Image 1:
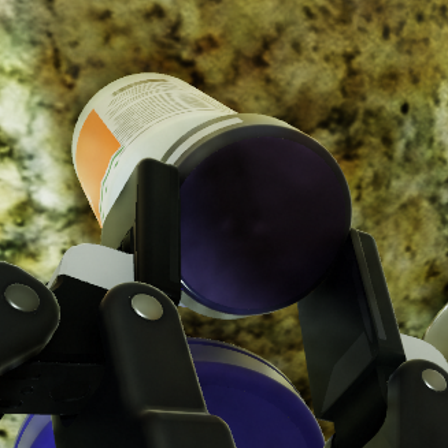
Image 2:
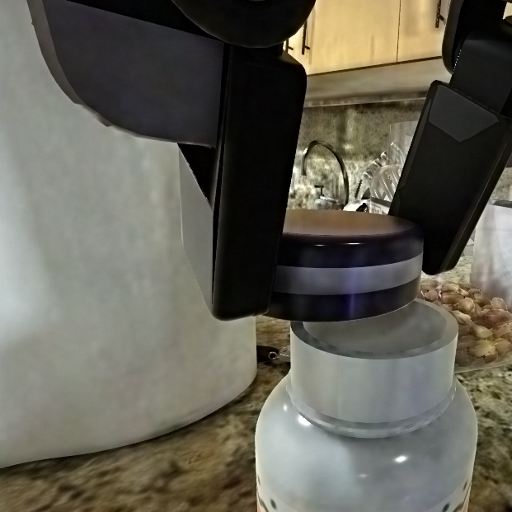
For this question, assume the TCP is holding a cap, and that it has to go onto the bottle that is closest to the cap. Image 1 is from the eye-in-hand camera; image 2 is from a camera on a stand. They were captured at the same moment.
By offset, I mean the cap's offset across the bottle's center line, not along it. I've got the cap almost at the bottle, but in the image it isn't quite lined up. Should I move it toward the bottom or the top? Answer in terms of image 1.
bottom

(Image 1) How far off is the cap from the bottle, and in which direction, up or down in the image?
11.2 mm up

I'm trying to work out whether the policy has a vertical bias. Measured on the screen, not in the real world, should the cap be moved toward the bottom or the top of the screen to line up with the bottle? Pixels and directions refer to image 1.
Bottom

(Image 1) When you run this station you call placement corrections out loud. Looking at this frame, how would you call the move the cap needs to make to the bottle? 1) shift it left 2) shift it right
2

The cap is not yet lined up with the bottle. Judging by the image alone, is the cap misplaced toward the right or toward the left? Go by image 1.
Toward the left

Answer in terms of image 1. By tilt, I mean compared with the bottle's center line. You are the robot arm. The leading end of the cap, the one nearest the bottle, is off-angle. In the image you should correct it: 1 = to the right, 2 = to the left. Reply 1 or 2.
2

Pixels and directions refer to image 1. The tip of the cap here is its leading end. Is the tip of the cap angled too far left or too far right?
Too far right

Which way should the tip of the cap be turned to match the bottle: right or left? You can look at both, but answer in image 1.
Left
